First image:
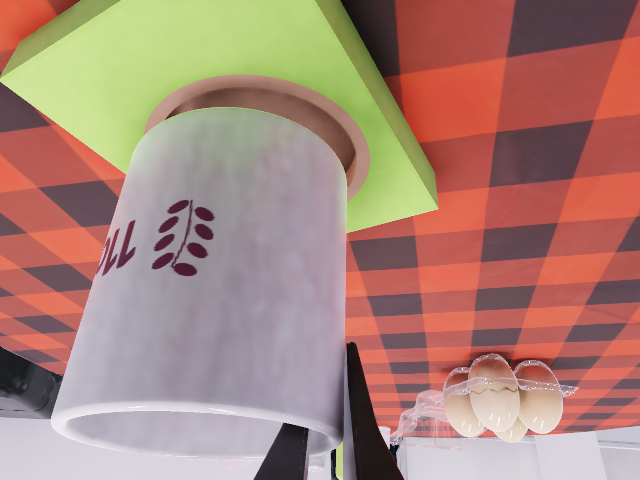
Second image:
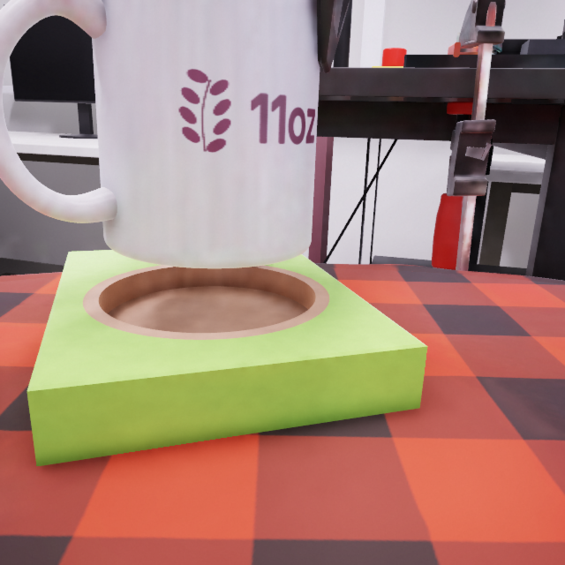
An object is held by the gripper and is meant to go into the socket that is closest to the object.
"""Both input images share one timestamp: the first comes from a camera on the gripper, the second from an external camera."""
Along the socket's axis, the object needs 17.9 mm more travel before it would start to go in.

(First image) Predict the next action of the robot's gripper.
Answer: Shift the object 5.5 mm to the right and 9.3 mm away from the viewer. Then slide it straight in.

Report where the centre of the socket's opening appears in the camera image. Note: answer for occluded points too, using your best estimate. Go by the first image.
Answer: [258, 164]

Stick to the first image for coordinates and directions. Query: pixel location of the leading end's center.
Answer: [242, 181]

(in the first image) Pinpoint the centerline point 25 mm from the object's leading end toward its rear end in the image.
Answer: [234, 234]

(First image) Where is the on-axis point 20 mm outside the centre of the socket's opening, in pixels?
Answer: [252, 201]

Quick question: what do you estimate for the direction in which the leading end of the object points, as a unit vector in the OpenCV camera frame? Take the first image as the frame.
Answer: [0.02, -0.85, 0.53]

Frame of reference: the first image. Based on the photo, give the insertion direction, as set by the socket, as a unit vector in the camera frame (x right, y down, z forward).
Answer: [0.04, -0.85, 0.53]

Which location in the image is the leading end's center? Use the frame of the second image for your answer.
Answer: [210, 243]

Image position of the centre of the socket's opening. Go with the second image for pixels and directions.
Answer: [210, 292]

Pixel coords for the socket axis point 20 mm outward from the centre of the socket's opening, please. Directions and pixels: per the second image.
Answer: [209, 244]

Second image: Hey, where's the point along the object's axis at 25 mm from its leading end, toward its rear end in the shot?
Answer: [211, 182]

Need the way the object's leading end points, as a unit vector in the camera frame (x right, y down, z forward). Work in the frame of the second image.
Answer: [-0.05, 0.95, 0.31]

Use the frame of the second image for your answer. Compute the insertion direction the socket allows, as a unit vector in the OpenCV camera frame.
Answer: [-0.03, 0.95, 0.30]

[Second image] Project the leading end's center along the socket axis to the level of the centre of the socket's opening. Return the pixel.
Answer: [210, 284]

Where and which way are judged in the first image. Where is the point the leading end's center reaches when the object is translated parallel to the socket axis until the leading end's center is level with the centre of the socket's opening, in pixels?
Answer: [247, 147]

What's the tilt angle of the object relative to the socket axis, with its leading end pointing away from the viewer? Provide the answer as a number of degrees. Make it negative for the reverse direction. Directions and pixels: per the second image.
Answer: +1
